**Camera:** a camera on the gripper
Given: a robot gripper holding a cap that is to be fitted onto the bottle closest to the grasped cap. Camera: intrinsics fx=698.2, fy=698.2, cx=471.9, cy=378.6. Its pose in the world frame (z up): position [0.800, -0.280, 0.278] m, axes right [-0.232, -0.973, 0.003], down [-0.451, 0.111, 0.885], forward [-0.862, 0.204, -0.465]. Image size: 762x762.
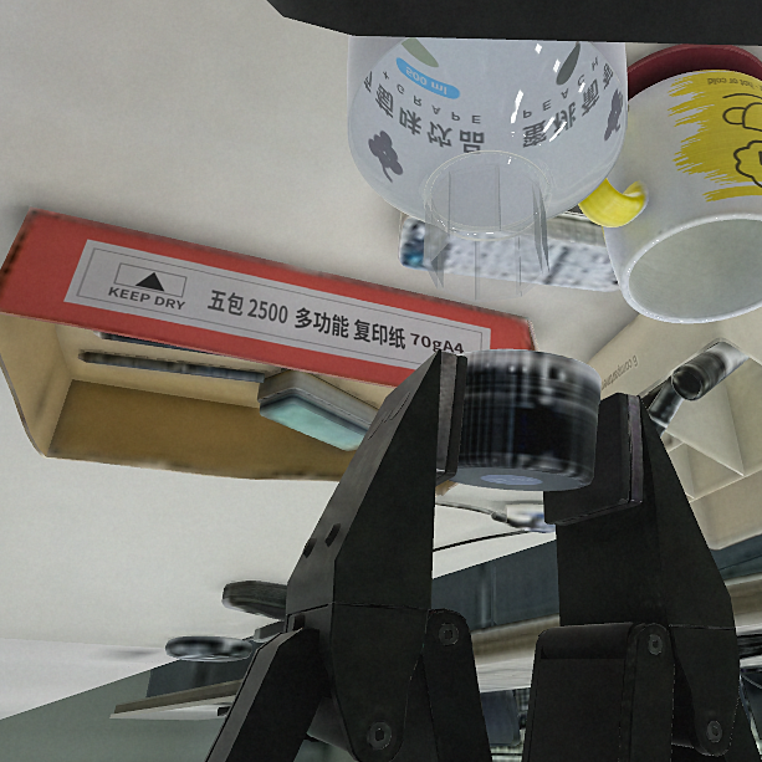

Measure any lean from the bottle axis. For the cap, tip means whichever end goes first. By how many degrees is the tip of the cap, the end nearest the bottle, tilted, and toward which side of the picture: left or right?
5° to the right
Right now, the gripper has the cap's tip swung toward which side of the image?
Right
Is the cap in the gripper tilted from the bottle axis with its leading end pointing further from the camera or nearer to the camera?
Nearer
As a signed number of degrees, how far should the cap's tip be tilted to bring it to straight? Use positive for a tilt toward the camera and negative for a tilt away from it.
-11°
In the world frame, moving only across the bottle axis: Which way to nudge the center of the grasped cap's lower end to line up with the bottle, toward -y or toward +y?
+y
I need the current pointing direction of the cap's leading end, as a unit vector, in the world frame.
[0.17, -0.12, -0.98]
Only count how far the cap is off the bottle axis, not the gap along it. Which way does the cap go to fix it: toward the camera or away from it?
Toward the camera, 1.8 mm.
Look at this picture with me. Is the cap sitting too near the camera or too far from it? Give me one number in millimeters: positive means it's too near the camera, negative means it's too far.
-1.8 mm
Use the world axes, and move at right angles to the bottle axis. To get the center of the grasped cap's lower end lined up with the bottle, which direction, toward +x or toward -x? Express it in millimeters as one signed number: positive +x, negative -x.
2.8
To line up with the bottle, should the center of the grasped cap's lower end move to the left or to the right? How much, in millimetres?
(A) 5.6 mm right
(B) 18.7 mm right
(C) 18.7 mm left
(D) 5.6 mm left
D
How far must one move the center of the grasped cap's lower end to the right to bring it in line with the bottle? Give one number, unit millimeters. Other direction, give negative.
-5.6
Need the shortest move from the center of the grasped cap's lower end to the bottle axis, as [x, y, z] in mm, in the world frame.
[2.8, 5.1, 0.0]
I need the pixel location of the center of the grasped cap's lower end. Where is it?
(517, 375)
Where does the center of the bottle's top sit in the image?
(486, 268)
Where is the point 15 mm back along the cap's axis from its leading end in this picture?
(512, 452)
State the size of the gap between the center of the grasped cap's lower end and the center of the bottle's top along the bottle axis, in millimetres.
24.4 mm
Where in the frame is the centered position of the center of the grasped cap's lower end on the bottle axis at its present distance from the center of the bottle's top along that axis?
(488, 372)
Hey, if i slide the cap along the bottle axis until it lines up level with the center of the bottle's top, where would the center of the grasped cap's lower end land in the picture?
(513, 272)
